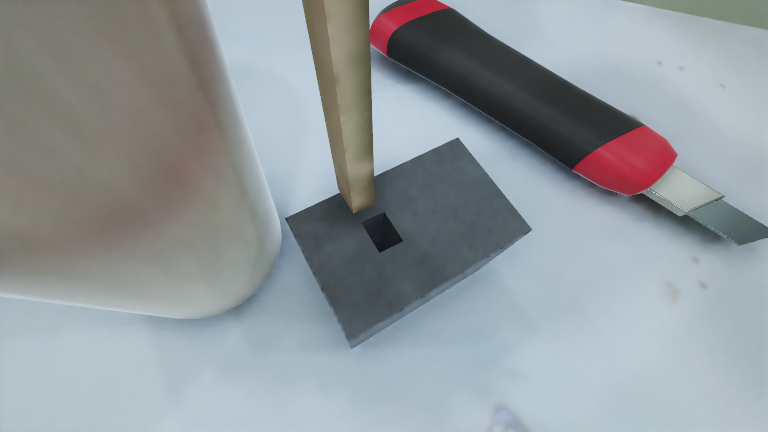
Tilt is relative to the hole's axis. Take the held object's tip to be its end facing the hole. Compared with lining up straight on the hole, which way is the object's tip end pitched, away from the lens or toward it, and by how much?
Toward the lens, 7°

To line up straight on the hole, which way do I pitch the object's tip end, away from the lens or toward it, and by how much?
Away from the lens, 7°

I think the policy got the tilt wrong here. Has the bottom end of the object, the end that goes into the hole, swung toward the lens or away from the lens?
toward

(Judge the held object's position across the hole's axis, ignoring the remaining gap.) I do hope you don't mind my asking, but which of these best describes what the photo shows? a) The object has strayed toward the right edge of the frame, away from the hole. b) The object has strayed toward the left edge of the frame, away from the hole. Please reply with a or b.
b

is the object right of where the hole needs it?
no

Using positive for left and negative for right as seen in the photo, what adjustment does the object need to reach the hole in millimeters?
-7.5 mm

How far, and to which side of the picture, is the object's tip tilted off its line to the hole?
5° to the right

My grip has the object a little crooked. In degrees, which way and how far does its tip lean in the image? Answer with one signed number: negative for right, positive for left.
-5°

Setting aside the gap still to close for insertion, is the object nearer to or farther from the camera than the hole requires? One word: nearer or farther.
farther

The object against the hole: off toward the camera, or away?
away

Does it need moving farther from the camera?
No.
